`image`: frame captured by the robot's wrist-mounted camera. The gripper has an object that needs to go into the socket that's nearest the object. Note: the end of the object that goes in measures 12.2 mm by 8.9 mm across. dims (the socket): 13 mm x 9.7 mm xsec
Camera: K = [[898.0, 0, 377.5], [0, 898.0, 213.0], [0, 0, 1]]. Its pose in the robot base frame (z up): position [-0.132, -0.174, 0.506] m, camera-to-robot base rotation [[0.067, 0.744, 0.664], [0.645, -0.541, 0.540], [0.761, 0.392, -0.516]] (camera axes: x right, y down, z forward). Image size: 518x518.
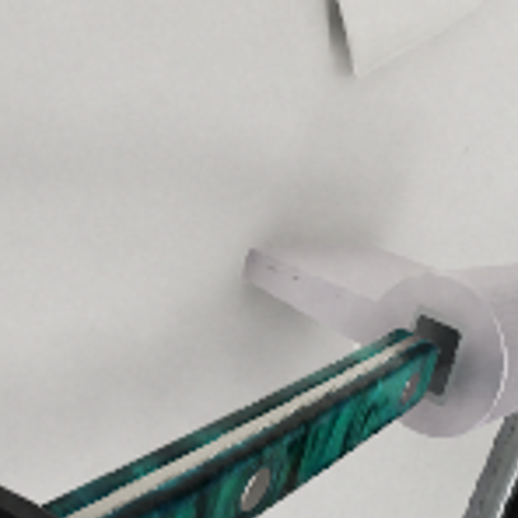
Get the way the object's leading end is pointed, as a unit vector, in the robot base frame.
[0.55, 0.82, -0.15]
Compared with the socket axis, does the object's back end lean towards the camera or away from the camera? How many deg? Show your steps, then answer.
Leading end at (417, 360)
50 mm back along its center line: (260, 450)
If it were straight, that would be at (225, 408)
The difference has a component of 22.4 px towards the camera
At about 5.41 px/mm, that's 22.4 / 5.41 = 4.1 mm
Its back end leans asin(4.1 / 50) = 5° that way, so its leading end points away from the camera
Answer: Towards, 5°
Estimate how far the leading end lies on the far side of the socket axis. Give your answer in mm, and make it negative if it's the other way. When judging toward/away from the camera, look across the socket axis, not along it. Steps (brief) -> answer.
Leading end at (417, 360), socket at (430, 355)
Gap along the axis ≈ 2.6 mm
Pushed straight in, it lands at (424, 358)
Its miss has a component of 6.8 px away from the camera
Scale that way ≈ 4.59 px/mm
Offset = 6.8 / 4.59 = 1.5 mm
Answer: +1.5
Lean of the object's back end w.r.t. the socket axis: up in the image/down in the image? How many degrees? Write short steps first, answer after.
Leading end at (417, 360)
50 mm back along its center line: (260, 450)
If it were straight, that would be at (225, 408)
The difference has a component of 49.2 px down in the image
At about 7.54 px/mm, that's 49.2 / 7.54 = 6.5 mm
Its back end leans asin(6.5 / 50) = 7° that way, so its leading end points up in the image
Answer: Down, 7°
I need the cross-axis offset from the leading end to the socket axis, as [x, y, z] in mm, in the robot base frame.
[-1.0, 0.7, 1.0]
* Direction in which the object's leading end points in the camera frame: [0.46, -0.10, 0.88]
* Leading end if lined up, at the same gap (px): (423, 357)
